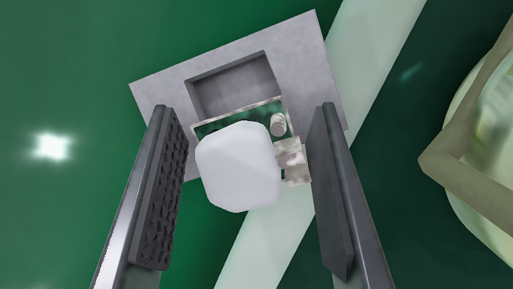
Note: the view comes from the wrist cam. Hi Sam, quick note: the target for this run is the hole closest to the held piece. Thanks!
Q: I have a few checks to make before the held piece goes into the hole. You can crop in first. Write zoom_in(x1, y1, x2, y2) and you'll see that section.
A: zoom_in(100, 9, 380, 289)
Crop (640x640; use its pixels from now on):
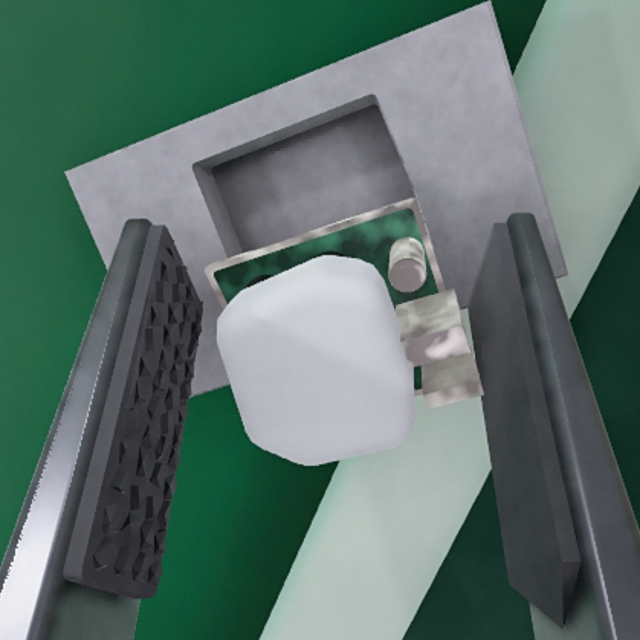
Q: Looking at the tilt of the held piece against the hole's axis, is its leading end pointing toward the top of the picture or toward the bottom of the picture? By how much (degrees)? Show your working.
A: Leading end at (346, 321)
20 mm back along its center line: (334, 376)
If it were straight, that would be at (334, 350)
The difference has a component of 27.5 px toward the bottom of the picture
At about 6.12 px/mm, that's 27.5 / 6.12 = 4.5 mm
Its back end leans asin(4.5 / 20) = 13° that way, so its leading end points toward the top of the picture
Answer: Up, 13 degrees
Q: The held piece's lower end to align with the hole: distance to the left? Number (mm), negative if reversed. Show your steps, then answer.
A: Leading end at (346, 321), hole at (316, 217)
Gap along the axis ≈ 17.4 mm
Pushed straight in, it lands at (354, 304)
Its miss has a component of 37.4 px to the right
Scale that way ≈ 4.5 px/mm
Offset = 37.4 / 4.5 = 8.3 mm
Answer: 8.3
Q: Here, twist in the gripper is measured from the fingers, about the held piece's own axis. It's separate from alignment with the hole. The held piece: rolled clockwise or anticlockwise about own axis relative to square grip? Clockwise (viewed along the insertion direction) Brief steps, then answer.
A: Across its leading end, its midline runs from (247, 350) to (454, 290)
Square in the fingers, that would run from (238, 318) to (458, 324)
So it's rolled about 19° anticlockwise
Answer: Anticlockwise
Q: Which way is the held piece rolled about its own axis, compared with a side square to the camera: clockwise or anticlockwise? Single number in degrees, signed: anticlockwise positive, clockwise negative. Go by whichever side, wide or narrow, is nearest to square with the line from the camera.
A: 31
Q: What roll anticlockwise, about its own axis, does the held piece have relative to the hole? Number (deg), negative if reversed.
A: -1
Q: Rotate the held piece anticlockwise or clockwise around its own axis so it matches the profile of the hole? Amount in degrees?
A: Anticlockwise, 1 degree
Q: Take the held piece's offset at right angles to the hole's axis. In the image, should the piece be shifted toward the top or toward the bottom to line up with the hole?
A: Toward the top
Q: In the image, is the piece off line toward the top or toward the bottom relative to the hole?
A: Toward the bottom
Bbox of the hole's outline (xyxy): [190, 89, 441, 332]
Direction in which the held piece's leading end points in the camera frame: [0.08, -0.42, 0.91]
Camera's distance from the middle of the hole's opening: 11.8 cm
